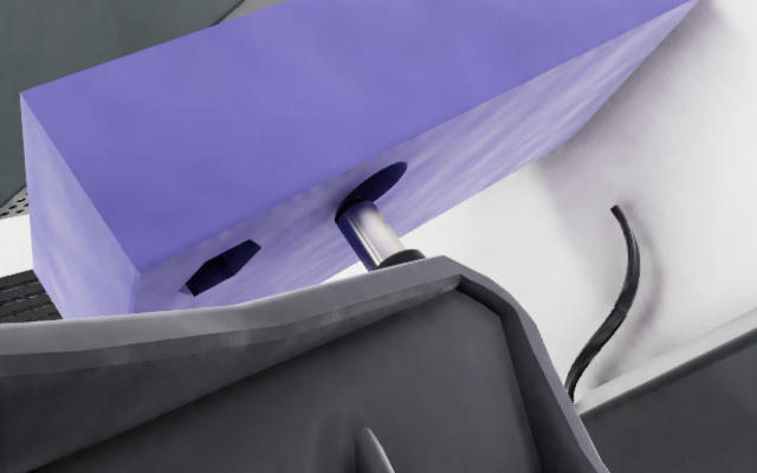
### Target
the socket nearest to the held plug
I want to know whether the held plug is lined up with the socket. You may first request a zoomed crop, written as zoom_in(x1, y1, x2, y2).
zoom_in(220, 120, 480, 380)
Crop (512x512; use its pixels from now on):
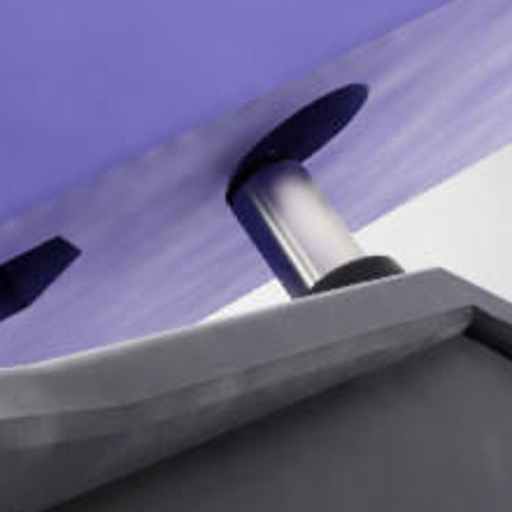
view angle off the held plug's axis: 63°
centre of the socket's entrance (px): (298, 139)
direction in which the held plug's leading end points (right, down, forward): [-0.52, -0.75, 0.42]
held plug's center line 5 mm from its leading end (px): (298, 233)

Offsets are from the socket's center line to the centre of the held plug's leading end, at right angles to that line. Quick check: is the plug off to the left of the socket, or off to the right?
It's off to the left.

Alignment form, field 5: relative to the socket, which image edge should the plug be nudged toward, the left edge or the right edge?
Right edge
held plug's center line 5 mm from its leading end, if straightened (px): (303, 236)

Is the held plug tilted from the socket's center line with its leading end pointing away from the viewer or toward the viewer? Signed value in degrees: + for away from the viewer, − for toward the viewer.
13

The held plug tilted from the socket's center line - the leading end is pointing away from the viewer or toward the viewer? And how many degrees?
away, 13°
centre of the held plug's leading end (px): (258, 176)
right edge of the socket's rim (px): (369, 86)
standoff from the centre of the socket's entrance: 2 mm
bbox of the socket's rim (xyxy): [226, 83, 369, 193]
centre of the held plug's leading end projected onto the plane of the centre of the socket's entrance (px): (245, 157)

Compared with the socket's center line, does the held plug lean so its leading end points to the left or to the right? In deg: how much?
right, 1°

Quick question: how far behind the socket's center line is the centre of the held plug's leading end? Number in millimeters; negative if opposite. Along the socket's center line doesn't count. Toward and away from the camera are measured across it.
-5

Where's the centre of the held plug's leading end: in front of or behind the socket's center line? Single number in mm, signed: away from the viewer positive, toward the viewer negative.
-5
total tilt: 13°
